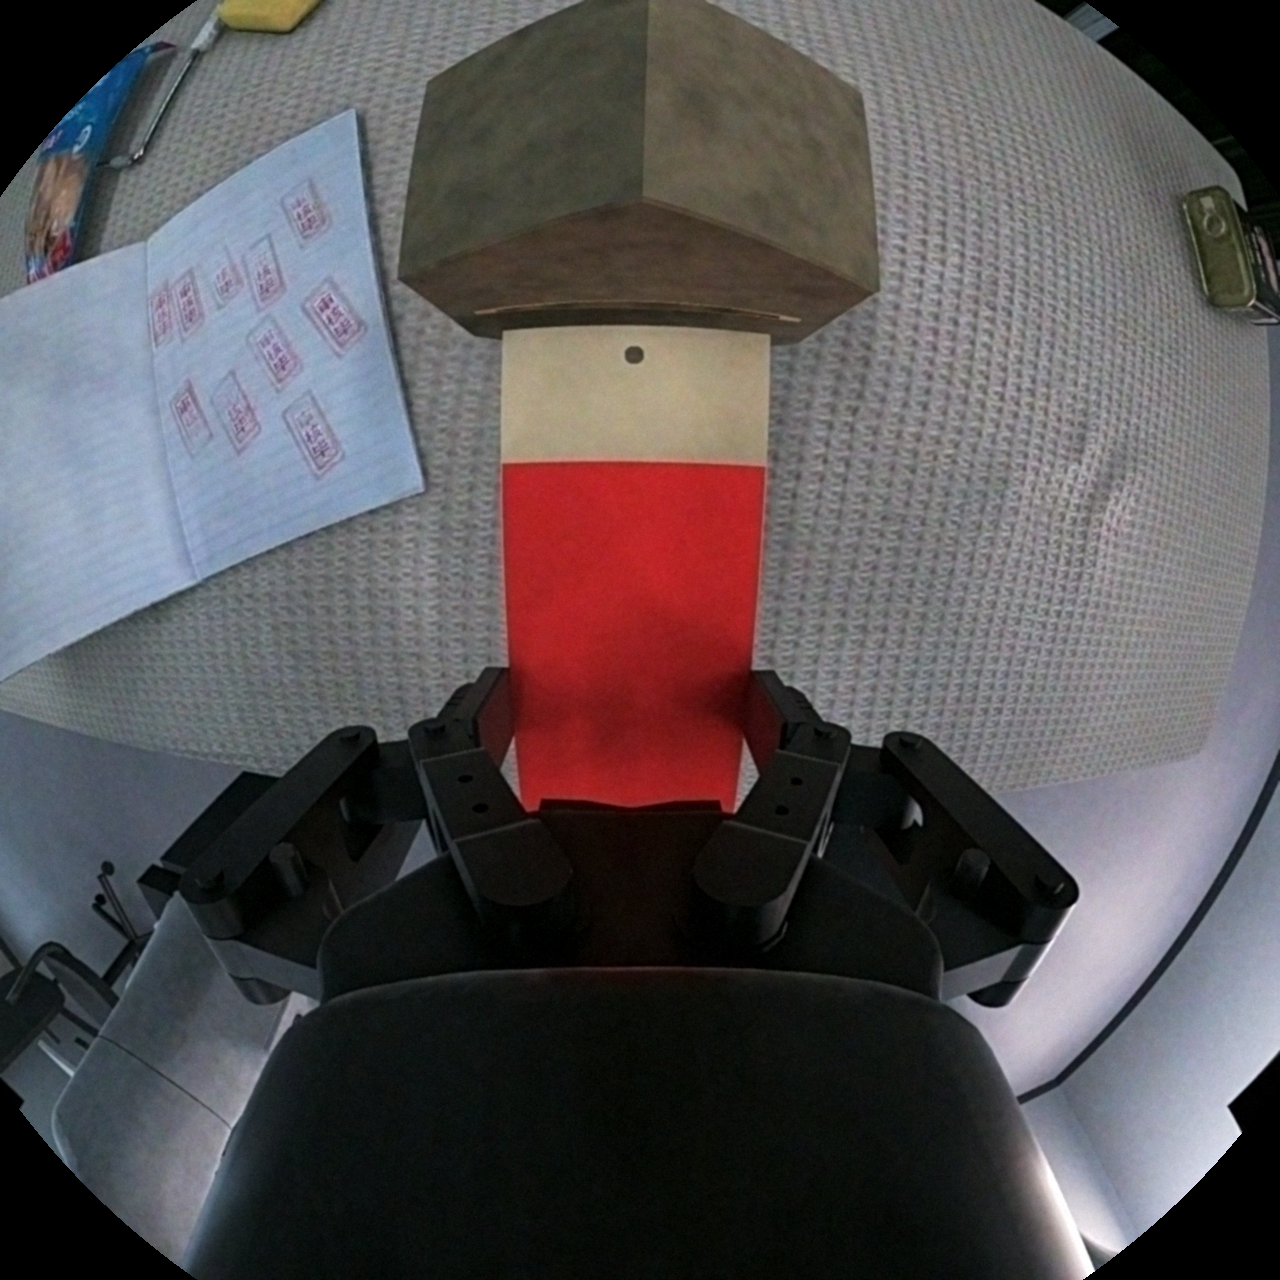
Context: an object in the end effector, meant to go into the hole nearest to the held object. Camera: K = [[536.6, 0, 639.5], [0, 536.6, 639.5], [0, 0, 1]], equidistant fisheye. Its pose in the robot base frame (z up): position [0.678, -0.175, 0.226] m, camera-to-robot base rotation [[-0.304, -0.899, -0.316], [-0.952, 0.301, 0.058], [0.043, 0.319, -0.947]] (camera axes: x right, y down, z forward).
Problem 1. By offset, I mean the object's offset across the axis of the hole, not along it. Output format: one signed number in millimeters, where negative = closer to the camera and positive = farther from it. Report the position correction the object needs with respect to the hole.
-1.6
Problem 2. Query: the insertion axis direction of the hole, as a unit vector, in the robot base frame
[0.94, -0.33, 0.00]
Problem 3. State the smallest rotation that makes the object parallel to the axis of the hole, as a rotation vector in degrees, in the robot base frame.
[0, 0, 0]
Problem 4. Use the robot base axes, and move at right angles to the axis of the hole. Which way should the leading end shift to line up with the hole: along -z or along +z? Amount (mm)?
1.6 mm +z
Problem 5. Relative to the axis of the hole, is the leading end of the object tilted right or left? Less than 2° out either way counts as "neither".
neither
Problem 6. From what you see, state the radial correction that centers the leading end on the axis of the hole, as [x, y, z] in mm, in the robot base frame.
[0.0, 0.0, 1.6]
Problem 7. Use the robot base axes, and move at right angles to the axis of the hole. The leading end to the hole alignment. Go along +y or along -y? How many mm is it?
0.0 mm
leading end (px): (636,325)
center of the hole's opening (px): (637,304)
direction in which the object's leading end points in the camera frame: [0.02, -0.95, -0.32]
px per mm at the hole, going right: 4.0
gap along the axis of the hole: 5.3 mm
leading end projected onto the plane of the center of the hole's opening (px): (637,306)
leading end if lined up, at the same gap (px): (637,323)
